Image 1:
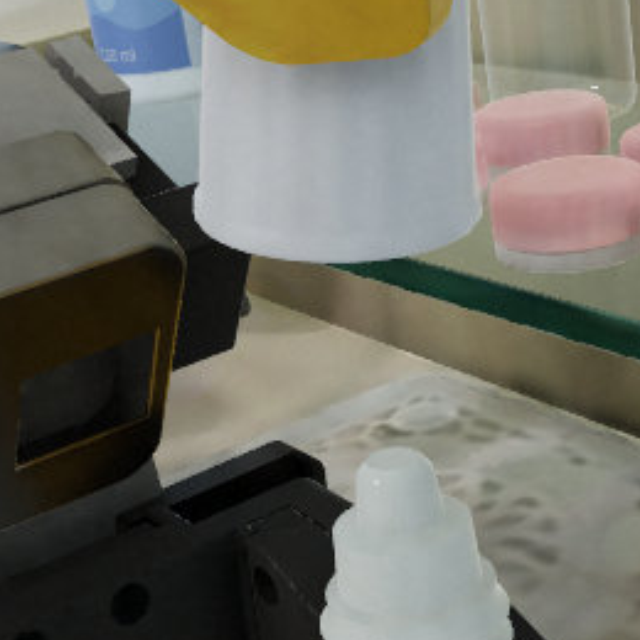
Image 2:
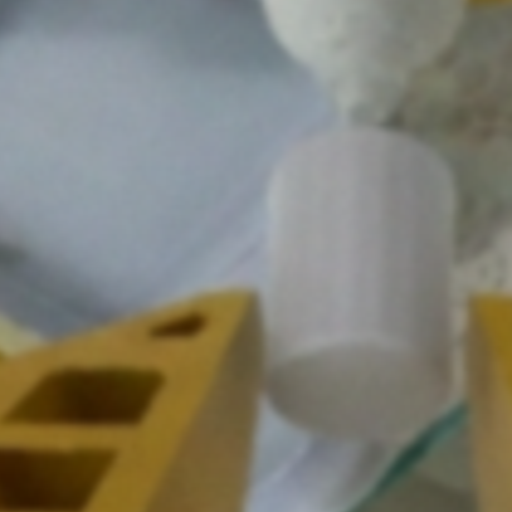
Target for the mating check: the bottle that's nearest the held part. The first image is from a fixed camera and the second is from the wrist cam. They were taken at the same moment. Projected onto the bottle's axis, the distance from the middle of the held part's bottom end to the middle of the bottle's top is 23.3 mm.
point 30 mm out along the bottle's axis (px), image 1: [342, 138]

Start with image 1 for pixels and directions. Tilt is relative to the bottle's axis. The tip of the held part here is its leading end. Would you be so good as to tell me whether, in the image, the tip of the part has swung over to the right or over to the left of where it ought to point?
It has swung 8° over to the left.

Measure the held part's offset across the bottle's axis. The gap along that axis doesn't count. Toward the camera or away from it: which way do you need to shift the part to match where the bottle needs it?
Toward

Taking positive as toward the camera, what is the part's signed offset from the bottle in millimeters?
-0.9 mm
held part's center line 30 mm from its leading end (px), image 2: [357, 397]
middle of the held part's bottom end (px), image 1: [337, 213]
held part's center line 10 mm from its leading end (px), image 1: [337, 100]
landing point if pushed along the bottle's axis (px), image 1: [376, 456]
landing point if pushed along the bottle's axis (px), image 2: [364, 105]
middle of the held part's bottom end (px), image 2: [361, 192]
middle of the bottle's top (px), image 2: [363, 113]
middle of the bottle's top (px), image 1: [392, 458]
